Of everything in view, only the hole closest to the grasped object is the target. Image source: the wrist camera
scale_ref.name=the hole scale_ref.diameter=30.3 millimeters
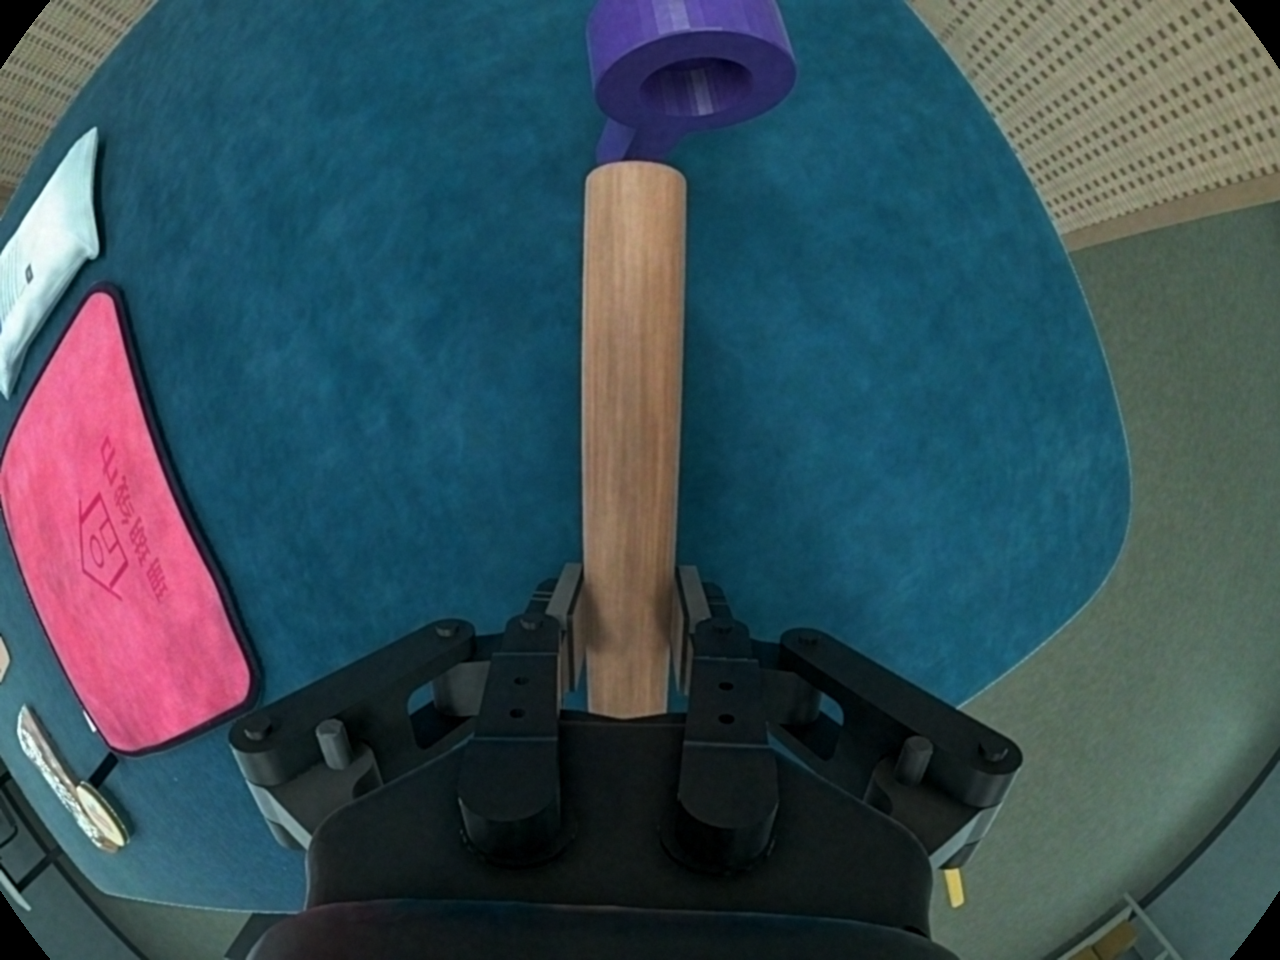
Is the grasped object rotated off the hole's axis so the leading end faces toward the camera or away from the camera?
Toward

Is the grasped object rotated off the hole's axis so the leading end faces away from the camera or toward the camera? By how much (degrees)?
Toward, 5 degrees

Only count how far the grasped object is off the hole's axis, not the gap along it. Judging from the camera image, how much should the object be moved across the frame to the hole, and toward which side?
19 mm toward the right

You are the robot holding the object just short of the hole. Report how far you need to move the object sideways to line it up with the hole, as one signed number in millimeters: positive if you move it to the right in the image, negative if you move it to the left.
+19 mm

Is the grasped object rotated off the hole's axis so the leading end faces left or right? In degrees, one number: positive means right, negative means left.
9

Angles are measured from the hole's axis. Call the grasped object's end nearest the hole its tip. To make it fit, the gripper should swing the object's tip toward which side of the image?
Left
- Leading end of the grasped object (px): (636, 173)
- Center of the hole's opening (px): (697, 89)
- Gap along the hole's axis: 24 mm
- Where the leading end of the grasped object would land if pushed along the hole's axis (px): (625, 98)
